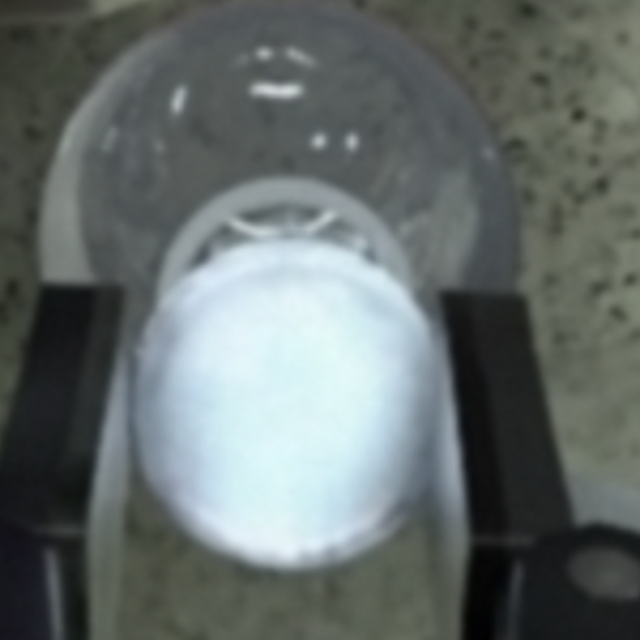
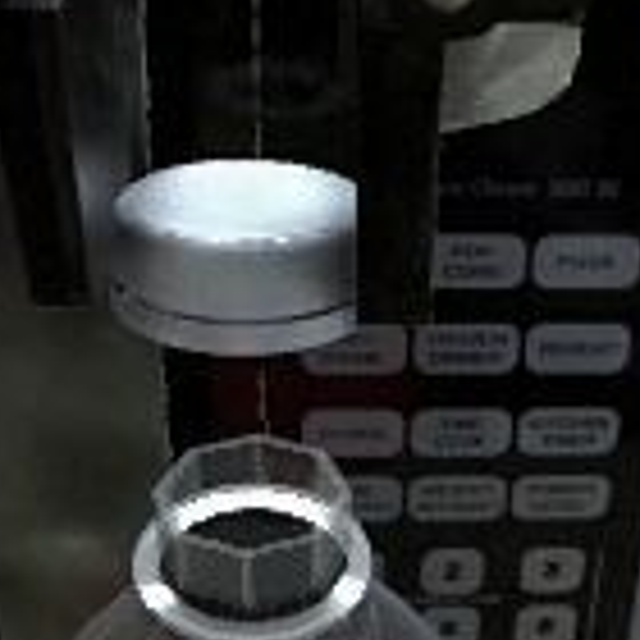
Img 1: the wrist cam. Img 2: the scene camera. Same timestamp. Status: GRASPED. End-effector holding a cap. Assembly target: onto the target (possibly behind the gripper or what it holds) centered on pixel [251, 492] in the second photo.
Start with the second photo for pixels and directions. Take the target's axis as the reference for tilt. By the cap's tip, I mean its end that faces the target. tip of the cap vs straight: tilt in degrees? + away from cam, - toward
-8°
